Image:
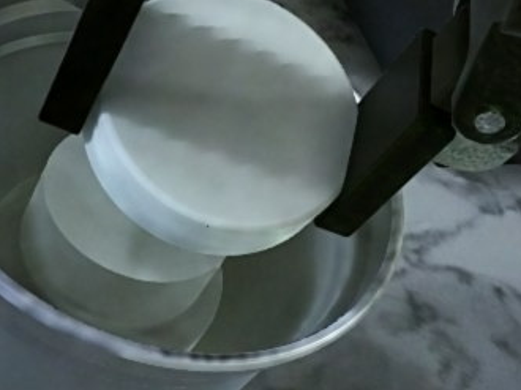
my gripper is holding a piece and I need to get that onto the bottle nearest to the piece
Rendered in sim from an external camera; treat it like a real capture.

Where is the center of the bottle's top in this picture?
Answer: (146, 197)

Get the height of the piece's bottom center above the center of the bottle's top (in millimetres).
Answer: 30.0

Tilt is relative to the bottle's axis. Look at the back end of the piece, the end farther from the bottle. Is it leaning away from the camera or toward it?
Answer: Toward it

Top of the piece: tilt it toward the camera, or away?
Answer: Away

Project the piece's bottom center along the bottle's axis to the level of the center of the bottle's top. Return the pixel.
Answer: (158, 227)

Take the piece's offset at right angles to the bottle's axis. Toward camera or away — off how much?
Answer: 5.6 mm toward the camera.

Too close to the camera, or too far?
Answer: Too close.

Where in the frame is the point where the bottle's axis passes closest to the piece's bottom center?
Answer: (201, 101)

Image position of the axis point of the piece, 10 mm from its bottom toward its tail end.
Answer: (233, 109)

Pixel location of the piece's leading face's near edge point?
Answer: (152, 236)

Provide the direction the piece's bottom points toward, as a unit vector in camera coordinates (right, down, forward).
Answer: [-0.48, 0.38, 0.79]

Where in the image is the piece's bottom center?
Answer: (215, 132)

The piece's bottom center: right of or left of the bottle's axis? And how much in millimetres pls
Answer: 5.0 mm right

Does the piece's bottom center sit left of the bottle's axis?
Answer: no

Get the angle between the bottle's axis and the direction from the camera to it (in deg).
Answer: 42
